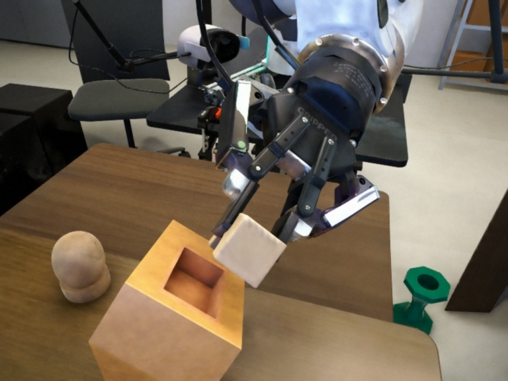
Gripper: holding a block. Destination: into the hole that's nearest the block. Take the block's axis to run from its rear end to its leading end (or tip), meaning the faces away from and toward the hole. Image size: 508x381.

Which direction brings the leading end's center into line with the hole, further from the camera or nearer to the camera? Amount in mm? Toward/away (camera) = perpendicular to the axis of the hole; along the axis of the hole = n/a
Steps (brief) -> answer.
Leading end at (228,263), hole at (198,278)
Gap along the axis ≈ 21.7 mm
Pushed straight in, it lands at (210,290)
Its miss has a component of 3.1 px nearer to the camera
Scale that way ≈ 0.71 px/mm
Offset = 3.1 / 0.71 = 4.4 mm
Final answer: 4.4 mm further

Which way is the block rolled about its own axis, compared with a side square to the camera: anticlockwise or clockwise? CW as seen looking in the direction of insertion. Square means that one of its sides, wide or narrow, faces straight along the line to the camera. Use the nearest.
anticlockwise

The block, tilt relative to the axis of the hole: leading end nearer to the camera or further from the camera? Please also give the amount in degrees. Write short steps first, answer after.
If it were straight, the block would be seen about 69° from end-on
It's seen about 85° from end-on
Its rear end leans 85 - 69 = 16° further from the camera, so its leading end points nearer to the camera
Final answer: 16° nearer

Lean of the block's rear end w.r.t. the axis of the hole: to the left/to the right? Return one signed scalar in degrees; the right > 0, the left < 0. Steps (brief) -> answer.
Leading end at (228,263)
20 mm back along its center line: (248,237)
If it were straight, that would be at (246,237)
The difference has a component of 1.8 px to the right
At about 1.62 px/mm, that's 1.8 / 1.62 = 1.1 mm
Its rear end leans asin(1.1 / 20) = 3° that way, so its leading end points to the left
Final answer: 3
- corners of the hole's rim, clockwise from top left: (184,246), (224,270), (215,319), (162,288)
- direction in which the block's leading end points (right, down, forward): [-0.60, 0.79, -0.11]
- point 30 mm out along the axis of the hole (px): (222,240)
